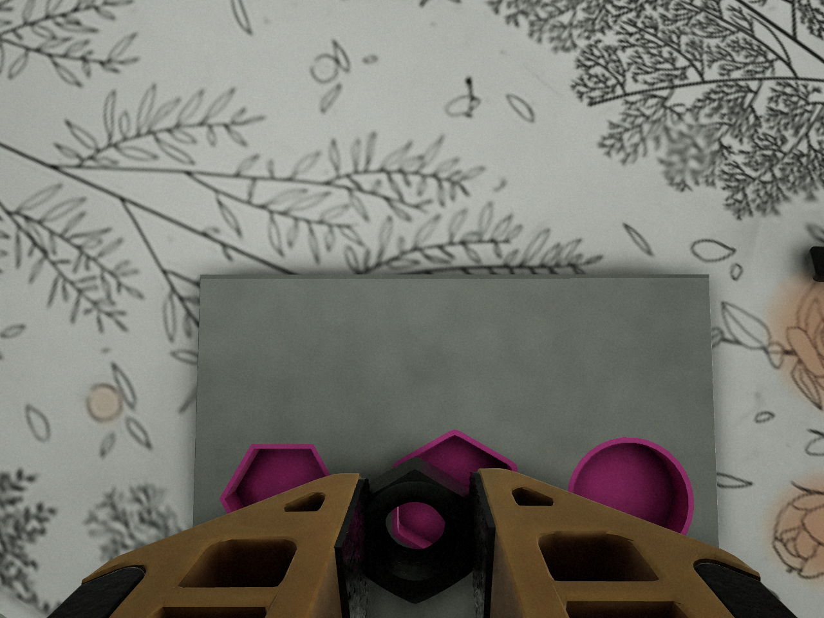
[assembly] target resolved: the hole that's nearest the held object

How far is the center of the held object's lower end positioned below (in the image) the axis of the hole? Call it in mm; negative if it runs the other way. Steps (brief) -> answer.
Leading end at [415, 516], hole at [454, 500]
Gap along the axis ≈ 10.2 mm
Pushed straight in, it lands at [416, 500]
Its miss has a component of 0.8 px down in the image
Scale that way ≈ 5.62 px/mm
Offset = 0.8 / 5.62 = 0.1 mm
Final answer: 0.1

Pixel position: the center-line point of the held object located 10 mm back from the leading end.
[415, 537]

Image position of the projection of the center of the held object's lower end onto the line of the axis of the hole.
[458, 515]

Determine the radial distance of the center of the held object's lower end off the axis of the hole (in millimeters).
7.0 mm
